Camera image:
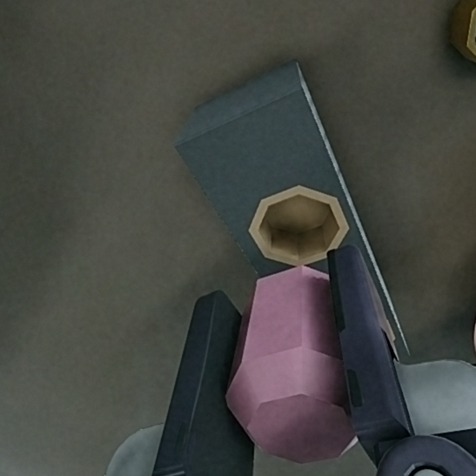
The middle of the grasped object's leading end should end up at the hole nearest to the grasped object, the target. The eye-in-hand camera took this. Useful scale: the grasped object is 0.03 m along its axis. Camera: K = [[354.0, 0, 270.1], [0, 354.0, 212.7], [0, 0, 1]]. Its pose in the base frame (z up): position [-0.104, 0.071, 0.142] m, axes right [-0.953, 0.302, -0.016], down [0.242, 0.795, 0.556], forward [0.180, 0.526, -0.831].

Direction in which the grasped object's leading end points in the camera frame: [0.08, -0.43, 0.90]

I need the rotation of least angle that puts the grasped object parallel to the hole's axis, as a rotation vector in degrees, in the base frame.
[-9, -1, 0]
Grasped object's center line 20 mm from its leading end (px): [301, 382]
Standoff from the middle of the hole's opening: 50.2 mm

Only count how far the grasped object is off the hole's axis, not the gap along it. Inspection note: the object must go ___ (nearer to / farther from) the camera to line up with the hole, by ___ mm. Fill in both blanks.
Farther from, 10.3 mm

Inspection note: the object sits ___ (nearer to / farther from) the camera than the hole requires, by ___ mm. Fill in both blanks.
Nearer to, 10.3 mm

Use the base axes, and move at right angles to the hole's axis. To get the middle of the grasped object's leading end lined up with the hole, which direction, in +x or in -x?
+x

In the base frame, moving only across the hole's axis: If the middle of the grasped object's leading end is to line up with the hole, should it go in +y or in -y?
+y

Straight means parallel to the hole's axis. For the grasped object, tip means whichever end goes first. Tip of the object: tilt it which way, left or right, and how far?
3° to the left
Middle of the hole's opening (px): [298, 229]

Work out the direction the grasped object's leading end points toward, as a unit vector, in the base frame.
[-0.02, 0.16, -0.99]

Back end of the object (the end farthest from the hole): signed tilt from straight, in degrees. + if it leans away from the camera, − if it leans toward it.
-9°

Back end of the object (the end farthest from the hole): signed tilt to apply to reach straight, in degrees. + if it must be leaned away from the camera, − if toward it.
9°
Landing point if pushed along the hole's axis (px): [294, 207]

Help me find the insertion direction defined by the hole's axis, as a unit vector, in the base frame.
[0.00, 0.00, -1.00]
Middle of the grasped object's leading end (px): [301, 314]
